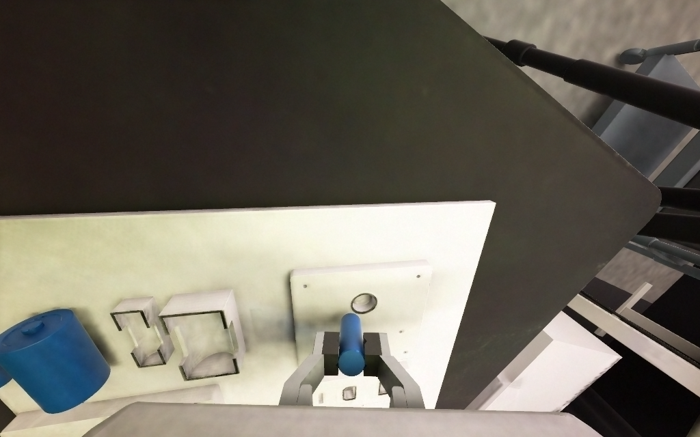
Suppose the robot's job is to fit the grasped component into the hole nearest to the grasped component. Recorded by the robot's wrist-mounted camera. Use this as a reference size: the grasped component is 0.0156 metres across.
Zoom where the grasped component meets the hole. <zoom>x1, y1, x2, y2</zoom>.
<zoom>260, 250, 430, 420</zoom>
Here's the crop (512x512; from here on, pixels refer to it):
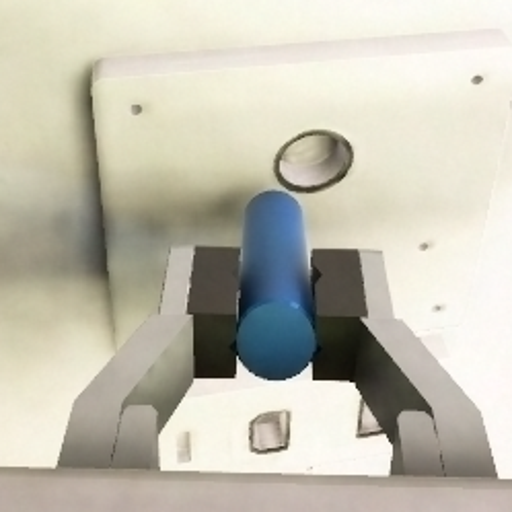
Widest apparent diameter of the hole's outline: 69 px
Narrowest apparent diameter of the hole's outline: 51 px
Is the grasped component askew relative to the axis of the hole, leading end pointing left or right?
Right
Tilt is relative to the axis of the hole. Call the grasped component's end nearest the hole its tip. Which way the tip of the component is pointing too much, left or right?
It points too much to the right.
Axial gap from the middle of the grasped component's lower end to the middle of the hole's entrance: 11 mm
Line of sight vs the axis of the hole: 46°
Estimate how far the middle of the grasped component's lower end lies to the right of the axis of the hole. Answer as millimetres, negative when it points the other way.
-14
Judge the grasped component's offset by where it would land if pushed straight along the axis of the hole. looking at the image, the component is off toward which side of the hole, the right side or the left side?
the left side
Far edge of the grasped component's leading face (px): (280, 248)
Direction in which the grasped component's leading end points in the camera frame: [-0.01, -0.01, 1.00]
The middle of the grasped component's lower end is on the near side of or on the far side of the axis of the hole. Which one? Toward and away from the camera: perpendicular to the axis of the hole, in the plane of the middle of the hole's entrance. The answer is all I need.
Far side
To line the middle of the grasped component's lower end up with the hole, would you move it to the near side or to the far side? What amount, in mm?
4 mm to the near side
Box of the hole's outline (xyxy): [279, 134, 346, 188]
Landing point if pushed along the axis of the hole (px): (266, 186)
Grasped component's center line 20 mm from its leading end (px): (274, 259)
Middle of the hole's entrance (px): (313, 162)
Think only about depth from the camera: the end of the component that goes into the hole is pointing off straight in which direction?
Away from the camera
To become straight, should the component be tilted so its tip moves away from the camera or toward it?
It should be tilted so its tip moves toward the camera.
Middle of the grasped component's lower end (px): (273, 219)
